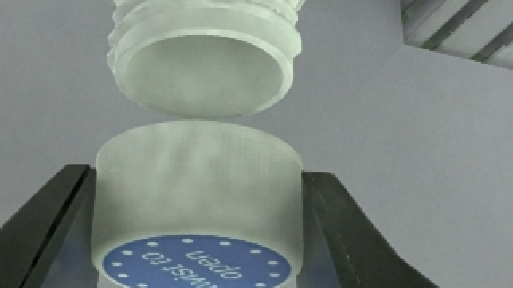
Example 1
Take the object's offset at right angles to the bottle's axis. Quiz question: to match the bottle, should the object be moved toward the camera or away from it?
Toward it
